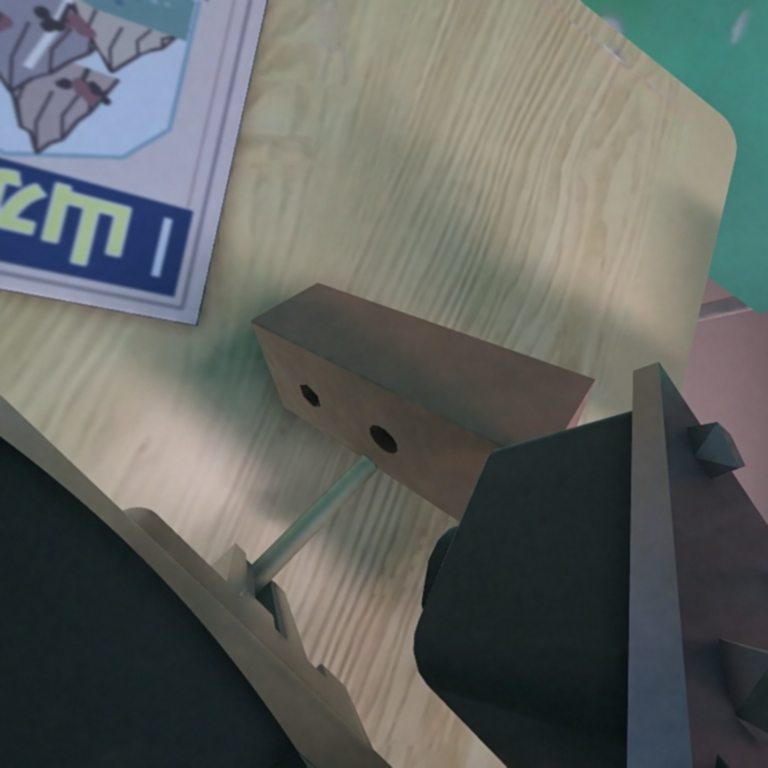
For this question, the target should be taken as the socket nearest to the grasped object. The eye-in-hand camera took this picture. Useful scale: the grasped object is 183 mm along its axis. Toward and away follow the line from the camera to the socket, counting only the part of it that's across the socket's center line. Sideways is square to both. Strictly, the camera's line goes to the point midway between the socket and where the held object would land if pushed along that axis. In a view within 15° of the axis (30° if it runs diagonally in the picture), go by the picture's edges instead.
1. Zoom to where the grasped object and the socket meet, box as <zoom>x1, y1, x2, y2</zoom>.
<zoom>300, 390, 440, 530</zoom>
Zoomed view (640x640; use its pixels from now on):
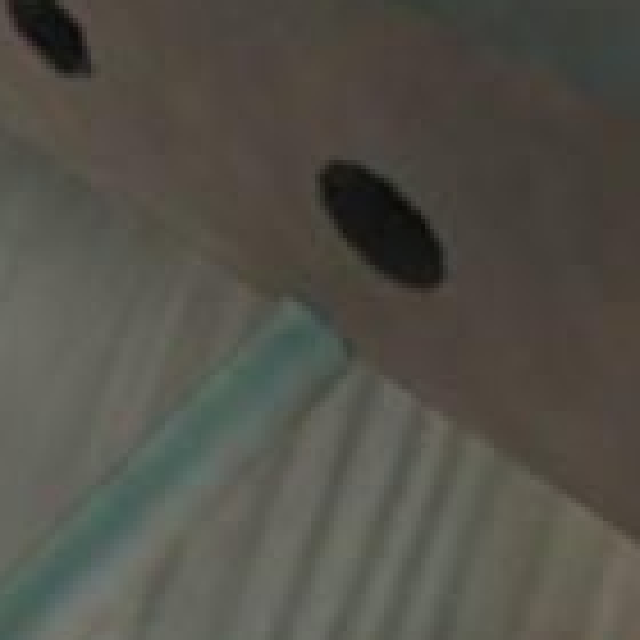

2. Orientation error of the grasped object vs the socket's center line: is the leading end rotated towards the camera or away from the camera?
towards

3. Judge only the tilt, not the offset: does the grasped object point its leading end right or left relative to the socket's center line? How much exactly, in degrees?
0°

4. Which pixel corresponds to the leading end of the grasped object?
(326, 324)

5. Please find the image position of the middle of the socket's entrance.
(380, 226)

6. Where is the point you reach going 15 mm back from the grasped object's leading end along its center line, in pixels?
(152, 499)

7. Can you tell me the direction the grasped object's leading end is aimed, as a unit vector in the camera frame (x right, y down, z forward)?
[0.69, -0.64, 0.33]

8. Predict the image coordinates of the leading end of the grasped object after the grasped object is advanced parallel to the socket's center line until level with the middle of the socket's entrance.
(403, 245)

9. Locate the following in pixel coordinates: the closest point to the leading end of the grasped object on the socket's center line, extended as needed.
(303, 304)
